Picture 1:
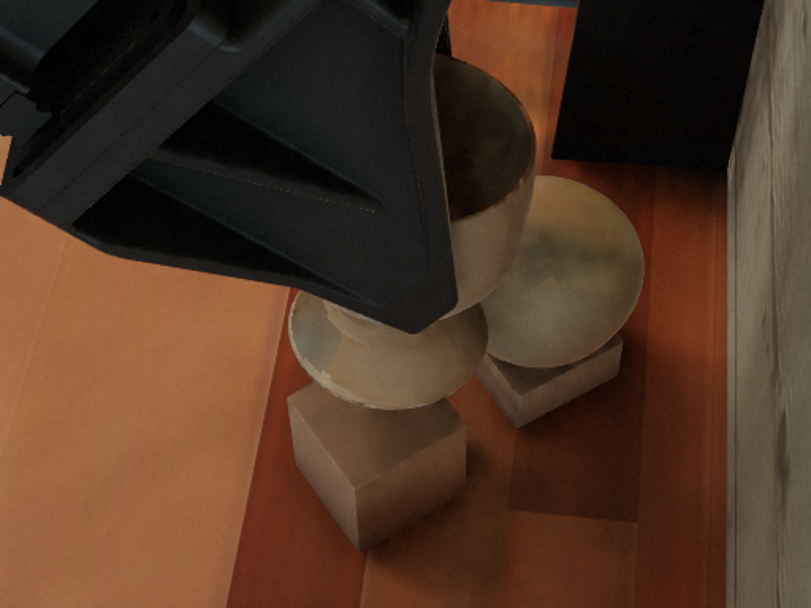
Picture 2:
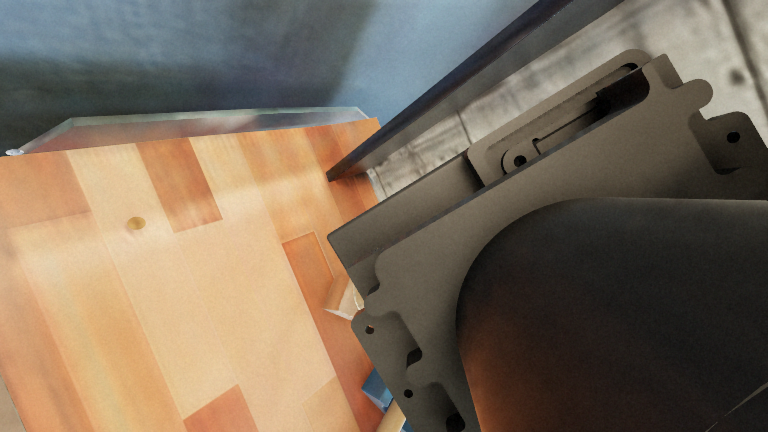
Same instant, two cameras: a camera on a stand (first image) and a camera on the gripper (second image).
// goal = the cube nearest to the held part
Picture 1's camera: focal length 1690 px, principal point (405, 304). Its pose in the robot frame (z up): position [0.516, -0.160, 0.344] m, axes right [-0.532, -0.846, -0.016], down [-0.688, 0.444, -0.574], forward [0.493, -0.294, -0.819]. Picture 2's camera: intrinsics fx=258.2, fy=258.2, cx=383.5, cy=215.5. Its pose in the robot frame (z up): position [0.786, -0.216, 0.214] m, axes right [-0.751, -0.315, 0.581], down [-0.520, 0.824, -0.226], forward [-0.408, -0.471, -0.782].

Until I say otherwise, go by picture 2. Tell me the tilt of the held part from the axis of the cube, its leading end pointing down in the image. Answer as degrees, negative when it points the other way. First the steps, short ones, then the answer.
Leading end at (376, 291)
10 mm back along its center line: (384, 289)
If it were straight, that would be at (384, 291)
The difference has a component of 2.0 px up in the image
At about 1.51 px/mm, that's 2.0 / 1.51 = 1.3 mm
Its rear end leans asin(1.3 / 10) = 7° that way, so its leading end points down in the image
=> 7

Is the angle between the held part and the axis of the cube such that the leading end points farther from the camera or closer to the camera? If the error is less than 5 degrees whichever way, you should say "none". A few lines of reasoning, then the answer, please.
Leading end at (376, 291)
10 mm back along its center line: (384, 289)
If it were straight, that would be at (384, 291)
The difference has a component of 0.1 px farther from the camera
At about 1.18 px/mm, that's 0.1 / 1.18 = 0.1 mm
Its rear end leans asin(0.1 / 10) = 1° that way, so its leading end points closer to the camera
=> none

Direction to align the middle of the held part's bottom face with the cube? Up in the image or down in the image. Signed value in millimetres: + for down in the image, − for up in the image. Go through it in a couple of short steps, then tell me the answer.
Leading end at (376, 291), cube at (359, 298)
Gap along the axis ≈ 23.5 mm
Pushed straight on, it lands at (359, 291)
Its miss has a component of 7.0 px up in the image
Scale that way ≈ 1.33 px/mm
Offset = 7.0 / 1.33 = 5.3 mm
=> 5.3
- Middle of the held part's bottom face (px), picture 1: (387, 333)
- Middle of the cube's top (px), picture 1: (375, 410)
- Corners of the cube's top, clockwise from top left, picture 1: (284, 394), (398, 334), (468, 425), (351, 490)
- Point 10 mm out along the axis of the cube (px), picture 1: (374, 385)
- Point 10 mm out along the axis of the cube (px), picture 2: (366, 298)
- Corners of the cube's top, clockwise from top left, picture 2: (352, 273), (379, 287), (367, 323), (337, 310)
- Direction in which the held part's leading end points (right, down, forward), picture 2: [-0.59, 0.35, 0.73]
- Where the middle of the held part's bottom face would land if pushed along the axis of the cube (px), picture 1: (390, 393)
